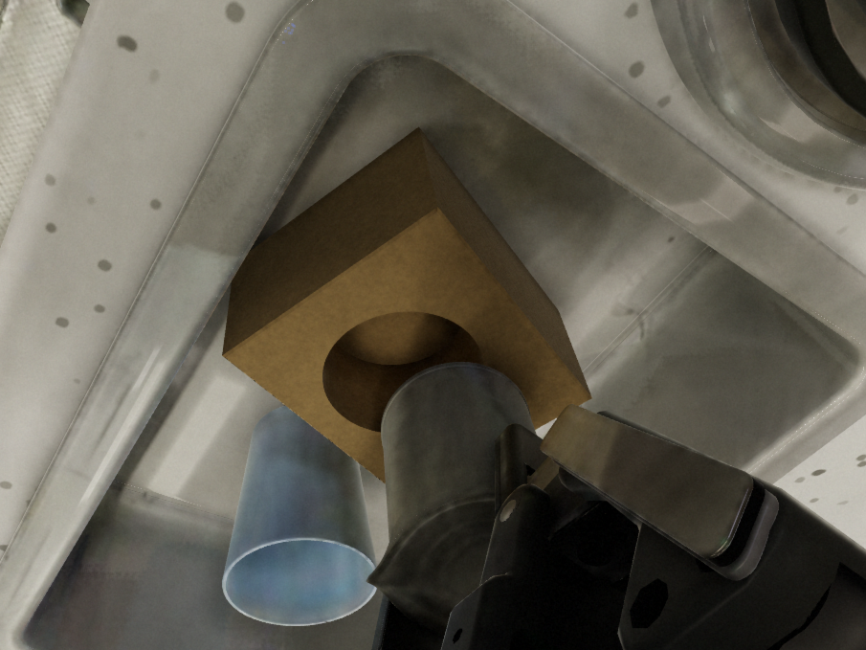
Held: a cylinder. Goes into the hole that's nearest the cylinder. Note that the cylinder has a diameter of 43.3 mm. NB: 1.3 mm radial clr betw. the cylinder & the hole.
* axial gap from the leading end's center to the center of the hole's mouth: 0.91 cm
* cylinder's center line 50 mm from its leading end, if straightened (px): (483, 574)
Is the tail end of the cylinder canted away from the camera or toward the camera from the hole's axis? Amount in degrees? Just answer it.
toward, 14°
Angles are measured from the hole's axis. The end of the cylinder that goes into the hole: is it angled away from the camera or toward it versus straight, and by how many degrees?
Away from the camera, 14°
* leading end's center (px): (456, 428)
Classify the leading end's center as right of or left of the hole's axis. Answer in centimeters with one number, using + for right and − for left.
+1.23
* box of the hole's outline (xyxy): [322, 311, 483, 433]
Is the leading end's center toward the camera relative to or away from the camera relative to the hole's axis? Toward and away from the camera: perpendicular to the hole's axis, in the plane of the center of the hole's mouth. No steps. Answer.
away
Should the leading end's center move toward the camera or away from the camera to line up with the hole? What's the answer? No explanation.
toward
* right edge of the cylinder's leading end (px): (529, 416)
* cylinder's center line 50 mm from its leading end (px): (478, 541)
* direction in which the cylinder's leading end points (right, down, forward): [-0.10, -0.49, 0.86]
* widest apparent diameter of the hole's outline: 162 px
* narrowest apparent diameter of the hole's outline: 121 px
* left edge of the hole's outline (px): (324, 389)
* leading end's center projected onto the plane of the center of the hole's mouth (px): (451, 406)
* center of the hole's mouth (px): (404, 376)
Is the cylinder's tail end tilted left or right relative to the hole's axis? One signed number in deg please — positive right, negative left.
0
